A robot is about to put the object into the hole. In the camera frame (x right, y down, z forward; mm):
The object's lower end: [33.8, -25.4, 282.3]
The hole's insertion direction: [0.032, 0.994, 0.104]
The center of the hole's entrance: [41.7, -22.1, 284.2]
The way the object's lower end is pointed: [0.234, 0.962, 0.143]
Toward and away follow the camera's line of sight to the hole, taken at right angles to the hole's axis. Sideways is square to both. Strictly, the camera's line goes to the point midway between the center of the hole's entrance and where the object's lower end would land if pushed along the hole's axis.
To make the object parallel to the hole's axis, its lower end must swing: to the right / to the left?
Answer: Left
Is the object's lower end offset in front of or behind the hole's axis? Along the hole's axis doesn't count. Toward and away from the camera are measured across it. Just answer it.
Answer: In front
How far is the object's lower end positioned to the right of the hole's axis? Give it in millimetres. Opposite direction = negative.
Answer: -8
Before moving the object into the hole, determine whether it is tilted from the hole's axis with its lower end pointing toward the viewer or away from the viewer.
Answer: Away
